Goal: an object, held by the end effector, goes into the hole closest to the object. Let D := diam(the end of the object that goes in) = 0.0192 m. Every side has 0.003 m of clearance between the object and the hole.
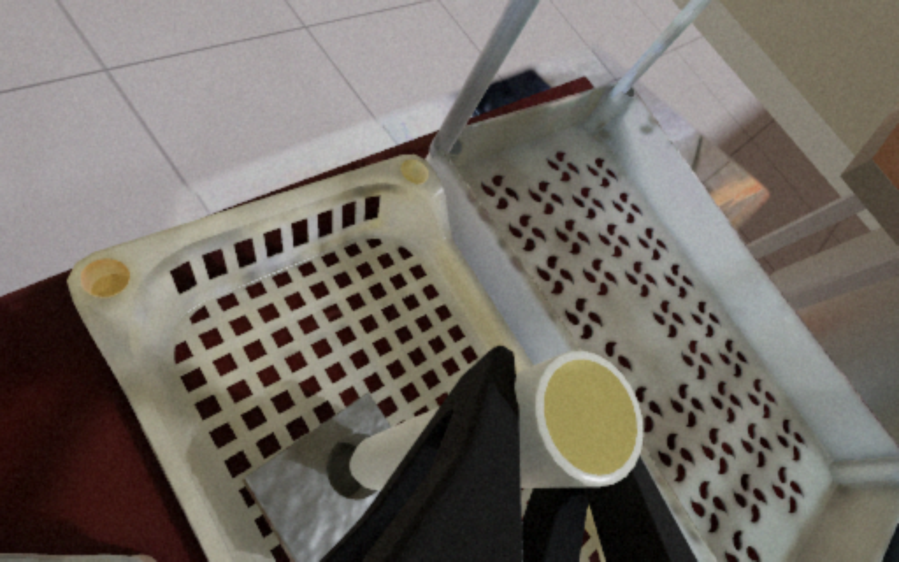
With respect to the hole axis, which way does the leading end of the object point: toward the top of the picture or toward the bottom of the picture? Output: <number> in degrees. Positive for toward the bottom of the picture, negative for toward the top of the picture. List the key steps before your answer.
Leading end at (368, 464)
50 mm back along its center line: (405, 455)
If it were straight, that would be at (405, 454)
The difference has a component of 0.8 px toward the bottom of the picture
At about 3.38 px/mm, that's 0.8 / 3.38 = 0.2 mm
Its tail end leans asin(0.2 / 50) = 0° that way
So: 0
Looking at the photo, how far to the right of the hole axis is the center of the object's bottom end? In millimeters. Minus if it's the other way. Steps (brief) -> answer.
Leading end at (368, 464), hole at (358, 465)
Gap along the axis ≈ 3.1 mm
Pushed straight in, it lands at (366, 464)
Its miss has a component of 7.9 px to the right
Scale that way ≈ 2.43 px/mm
Offset = 7.9 / 2.43 = 3.3 mm
So: 3.3
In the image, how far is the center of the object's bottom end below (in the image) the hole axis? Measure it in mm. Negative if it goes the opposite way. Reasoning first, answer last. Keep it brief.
Leading end at (368, 464), hole at (358, 465)
Gap along the axis ≈ 3.1 mm
Pushed straight in, it lands at (366, 464)
Its miss has a component of 1.3 px toward the top of the picture
Scale that way ≈ 2.64 px/mm
Offset = 1.3 / 2.64 = 0.5 mm
So: -0.5
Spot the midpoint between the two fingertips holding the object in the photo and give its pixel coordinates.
(534, 389)
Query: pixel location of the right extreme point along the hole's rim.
(388, 466)
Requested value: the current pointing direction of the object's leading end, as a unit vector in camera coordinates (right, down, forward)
[-0.38, 0.38, 0.84]
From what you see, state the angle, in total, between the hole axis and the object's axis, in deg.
0
